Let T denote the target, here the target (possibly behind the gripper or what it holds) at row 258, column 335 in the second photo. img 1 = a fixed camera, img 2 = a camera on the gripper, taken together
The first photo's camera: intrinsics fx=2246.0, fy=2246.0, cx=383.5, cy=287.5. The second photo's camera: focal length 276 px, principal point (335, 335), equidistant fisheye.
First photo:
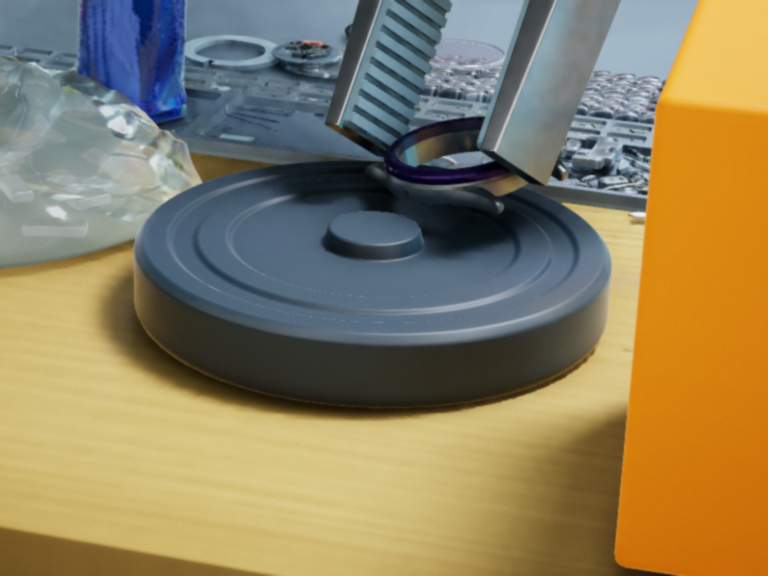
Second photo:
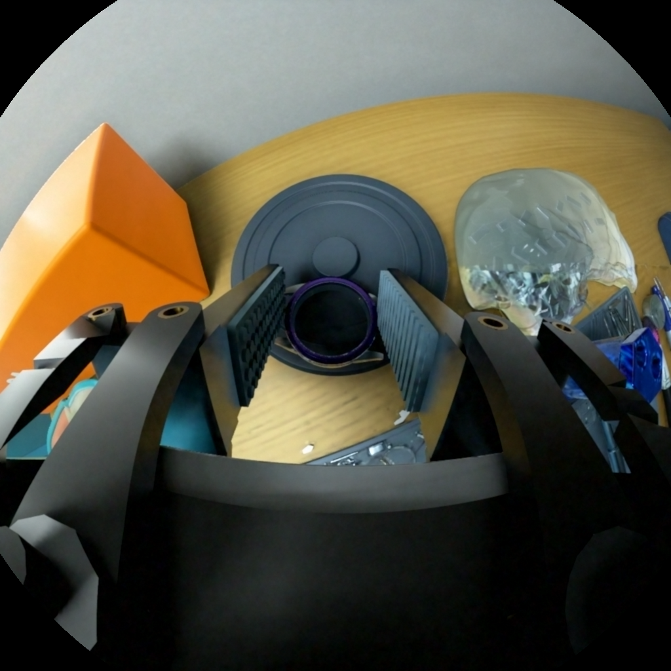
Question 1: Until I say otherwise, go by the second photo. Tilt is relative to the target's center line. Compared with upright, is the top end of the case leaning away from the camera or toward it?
away
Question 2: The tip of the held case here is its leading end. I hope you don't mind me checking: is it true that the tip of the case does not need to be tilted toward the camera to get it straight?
Yes
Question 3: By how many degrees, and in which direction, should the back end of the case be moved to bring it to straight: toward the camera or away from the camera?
5°, toward the camera
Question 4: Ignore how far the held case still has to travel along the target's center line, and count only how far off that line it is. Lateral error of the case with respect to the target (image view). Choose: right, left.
Left
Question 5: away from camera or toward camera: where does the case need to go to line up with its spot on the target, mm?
away from camera, 32.2 mm
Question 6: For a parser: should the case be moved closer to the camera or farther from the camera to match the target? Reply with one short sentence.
It should be moved farther from the camera.
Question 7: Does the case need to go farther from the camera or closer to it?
Farther from the camera, by 32.2 mm.
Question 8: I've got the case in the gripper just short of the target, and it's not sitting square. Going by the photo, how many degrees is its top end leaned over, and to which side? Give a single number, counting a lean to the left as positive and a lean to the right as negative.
-9°
